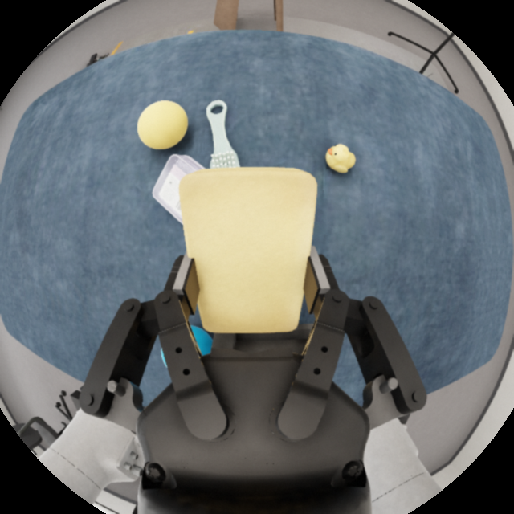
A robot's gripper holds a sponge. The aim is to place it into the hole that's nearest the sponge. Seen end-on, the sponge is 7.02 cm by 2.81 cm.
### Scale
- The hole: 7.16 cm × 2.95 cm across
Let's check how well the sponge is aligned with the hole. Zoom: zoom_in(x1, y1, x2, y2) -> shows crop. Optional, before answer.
zoom_in(150, 160, 410, 420)
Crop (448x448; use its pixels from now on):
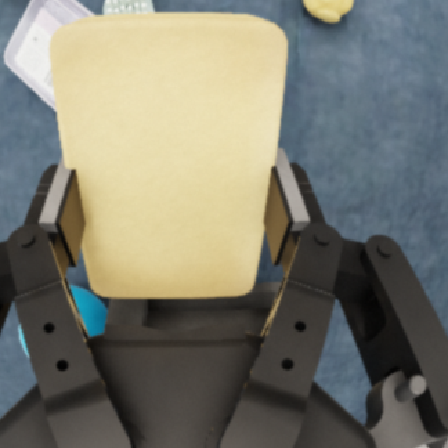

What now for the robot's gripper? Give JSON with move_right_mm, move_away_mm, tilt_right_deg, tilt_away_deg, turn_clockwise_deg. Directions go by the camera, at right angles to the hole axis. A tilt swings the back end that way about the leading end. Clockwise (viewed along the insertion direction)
{"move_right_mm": 20.3, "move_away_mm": 1.9, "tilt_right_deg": 0, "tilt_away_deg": 3, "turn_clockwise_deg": 1}

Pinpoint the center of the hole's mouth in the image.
(213, 314)

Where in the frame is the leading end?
(172, 277)

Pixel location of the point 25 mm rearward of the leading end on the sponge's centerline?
(171, 235)

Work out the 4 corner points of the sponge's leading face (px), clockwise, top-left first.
(107, 256), (237, 255), (245, 297), (99, 298)

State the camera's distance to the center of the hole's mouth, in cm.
18.5 cm

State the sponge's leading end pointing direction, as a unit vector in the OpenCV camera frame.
[0.00, 0.88, 0.48]

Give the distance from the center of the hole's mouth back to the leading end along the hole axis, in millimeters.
27.7
